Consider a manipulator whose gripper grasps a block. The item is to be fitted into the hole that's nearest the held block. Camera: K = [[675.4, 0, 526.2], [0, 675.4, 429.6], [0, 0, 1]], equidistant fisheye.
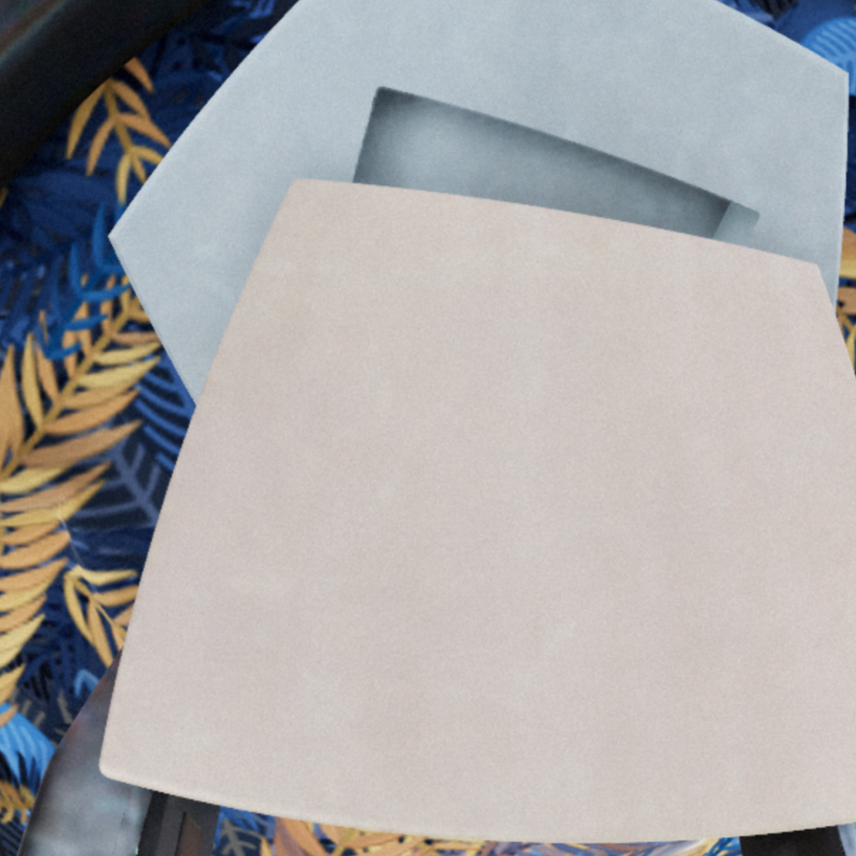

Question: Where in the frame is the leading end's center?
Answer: [524, 382]

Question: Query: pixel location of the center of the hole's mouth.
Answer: [515, 324]

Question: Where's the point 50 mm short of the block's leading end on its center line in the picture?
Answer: [505, 763]

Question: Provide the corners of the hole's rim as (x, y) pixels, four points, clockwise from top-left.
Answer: [377, 84], [761, 213], [607, 488], [297, 432]

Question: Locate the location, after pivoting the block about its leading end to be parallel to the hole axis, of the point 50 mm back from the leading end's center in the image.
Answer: [594, 722]

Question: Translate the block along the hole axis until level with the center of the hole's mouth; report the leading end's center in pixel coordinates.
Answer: [510, 318]

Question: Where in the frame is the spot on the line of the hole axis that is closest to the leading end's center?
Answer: [529, 388]

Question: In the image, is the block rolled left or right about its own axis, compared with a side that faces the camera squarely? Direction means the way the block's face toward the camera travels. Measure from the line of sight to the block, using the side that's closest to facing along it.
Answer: Right

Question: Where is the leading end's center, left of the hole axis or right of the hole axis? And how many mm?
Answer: Left, 0.6 mm

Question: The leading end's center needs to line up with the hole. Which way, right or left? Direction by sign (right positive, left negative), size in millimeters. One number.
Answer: 0.6

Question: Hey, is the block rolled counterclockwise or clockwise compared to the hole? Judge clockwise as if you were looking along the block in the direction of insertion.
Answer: Counterclockwise

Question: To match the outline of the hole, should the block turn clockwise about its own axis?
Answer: Yes

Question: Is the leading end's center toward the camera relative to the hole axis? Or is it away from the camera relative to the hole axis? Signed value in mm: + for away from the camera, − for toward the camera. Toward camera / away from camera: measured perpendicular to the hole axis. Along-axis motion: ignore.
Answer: -1.2

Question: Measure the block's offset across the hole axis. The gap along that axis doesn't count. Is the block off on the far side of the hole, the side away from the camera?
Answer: No

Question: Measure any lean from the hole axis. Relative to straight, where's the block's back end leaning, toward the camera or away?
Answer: It's leaning away from the camera.

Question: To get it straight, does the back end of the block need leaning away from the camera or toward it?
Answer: Toward the camera

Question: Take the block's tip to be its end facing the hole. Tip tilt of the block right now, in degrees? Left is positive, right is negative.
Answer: -11.5°

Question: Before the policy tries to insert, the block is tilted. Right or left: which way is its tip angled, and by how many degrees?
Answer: Right, 11.5 degrees
